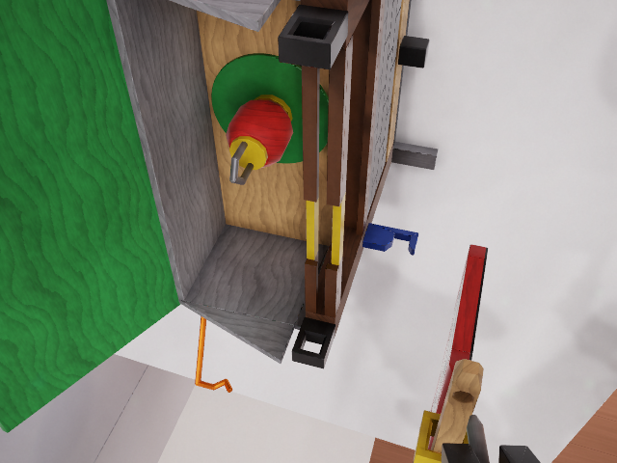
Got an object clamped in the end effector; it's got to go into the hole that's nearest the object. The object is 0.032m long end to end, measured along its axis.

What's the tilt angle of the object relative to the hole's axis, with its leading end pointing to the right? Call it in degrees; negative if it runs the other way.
-15
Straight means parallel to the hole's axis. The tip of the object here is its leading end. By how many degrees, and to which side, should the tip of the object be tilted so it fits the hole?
15° to the right
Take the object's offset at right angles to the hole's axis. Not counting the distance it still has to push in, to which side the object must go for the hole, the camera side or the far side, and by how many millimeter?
To the camera side, 4.2 mm.
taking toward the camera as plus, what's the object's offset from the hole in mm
-4.2 mm
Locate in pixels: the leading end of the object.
(472, 415)
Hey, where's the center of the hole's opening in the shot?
(463, 397)
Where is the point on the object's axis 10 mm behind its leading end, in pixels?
(477, 444)
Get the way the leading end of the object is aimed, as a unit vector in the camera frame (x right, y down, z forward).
[0.04, -0.70, 0.71]
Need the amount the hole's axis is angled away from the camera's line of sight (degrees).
58°
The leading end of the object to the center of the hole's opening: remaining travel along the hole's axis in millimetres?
3.3 mm
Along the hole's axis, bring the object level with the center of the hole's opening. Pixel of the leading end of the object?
(474, 406)
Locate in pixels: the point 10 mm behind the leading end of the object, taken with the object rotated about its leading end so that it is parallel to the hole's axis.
(469, 443)
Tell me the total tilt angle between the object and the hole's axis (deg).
15°
